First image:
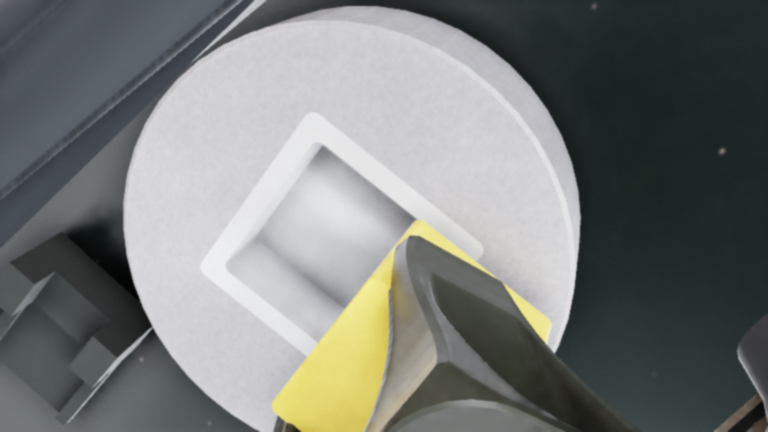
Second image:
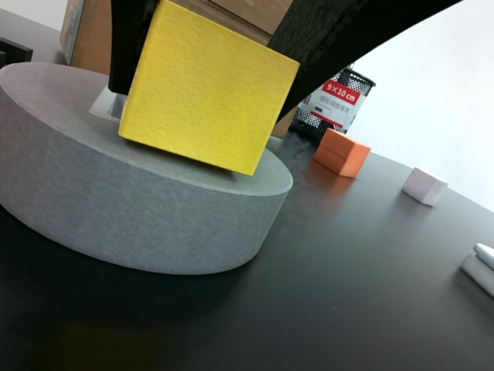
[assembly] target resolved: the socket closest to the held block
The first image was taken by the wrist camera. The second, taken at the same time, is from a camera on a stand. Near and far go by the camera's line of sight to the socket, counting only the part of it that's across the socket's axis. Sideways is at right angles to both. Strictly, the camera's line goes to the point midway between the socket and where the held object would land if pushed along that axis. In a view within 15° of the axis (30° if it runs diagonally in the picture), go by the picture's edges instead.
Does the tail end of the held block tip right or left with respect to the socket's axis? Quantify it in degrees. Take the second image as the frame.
1° left

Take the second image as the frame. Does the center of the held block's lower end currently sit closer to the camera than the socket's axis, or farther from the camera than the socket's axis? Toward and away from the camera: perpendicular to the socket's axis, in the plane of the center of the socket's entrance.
Closer

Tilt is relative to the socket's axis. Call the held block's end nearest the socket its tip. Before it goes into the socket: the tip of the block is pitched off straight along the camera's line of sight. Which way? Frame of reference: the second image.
Toward the lens

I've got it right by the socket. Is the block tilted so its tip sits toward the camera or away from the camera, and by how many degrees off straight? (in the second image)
Tip toward the camera, 2°

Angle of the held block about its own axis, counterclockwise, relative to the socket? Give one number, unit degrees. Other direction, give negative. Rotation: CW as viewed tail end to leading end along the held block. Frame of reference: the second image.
1

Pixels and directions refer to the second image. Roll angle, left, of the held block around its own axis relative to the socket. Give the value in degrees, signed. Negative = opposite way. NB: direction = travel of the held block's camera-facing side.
-1

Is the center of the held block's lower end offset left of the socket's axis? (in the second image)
No

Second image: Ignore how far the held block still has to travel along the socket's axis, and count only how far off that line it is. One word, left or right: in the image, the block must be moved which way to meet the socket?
left

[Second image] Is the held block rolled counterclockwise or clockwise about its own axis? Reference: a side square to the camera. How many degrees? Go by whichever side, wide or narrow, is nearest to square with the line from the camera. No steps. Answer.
11° counterclockwise
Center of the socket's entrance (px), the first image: [335, 259]
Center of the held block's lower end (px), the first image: [435, 329]
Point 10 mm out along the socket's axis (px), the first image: [320, 277]
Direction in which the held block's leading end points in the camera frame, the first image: [0.28, -0.31, 0.91]
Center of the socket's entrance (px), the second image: [167, 121]
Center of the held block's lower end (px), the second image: [183, 139]
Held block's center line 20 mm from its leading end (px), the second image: [207, 72]
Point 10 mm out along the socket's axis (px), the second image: [177, 94]
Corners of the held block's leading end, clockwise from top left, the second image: [123, 106], [225, 141], [253, 177], [117, 136]
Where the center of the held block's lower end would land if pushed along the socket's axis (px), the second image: [180, 147]
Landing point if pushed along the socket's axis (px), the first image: [437, 323]
